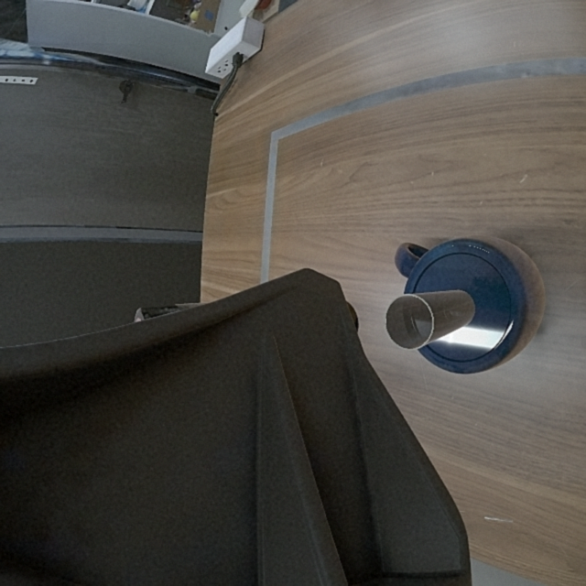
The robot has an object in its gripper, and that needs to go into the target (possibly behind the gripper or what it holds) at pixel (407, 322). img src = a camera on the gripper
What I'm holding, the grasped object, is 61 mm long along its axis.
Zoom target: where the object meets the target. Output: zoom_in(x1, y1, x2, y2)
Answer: zoom_in(300, 230, 490, 420)
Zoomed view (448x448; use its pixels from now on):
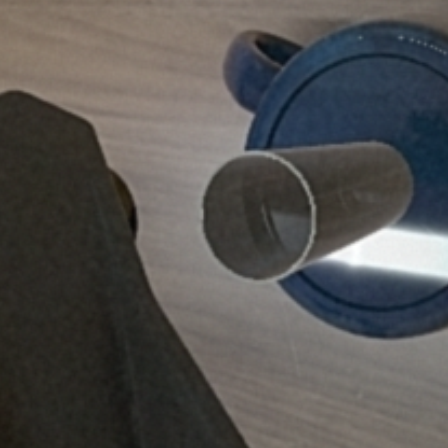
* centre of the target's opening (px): (254, 217)
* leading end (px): (92, 219)
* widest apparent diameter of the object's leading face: 117 px
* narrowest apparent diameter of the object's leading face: 89 px
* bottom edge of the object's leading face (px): (103, 276)
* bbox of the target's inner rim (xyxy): [201, 154, 312, 279]
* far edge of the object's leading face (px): (50, 228)
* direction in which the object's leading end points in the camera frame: [0.75, -0.04, 0.66]
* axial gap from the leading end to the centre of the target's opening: 17 mm
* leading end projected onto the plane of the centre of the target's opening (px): (164, 206)

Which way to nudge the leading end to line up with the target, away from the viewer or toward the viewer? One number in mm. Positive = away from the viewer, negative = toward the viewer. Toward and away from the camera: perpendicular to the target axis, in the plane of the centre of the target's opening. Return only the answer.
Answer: -15

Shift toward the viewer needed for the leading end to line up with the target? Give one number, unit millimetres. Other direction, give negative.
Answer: 15
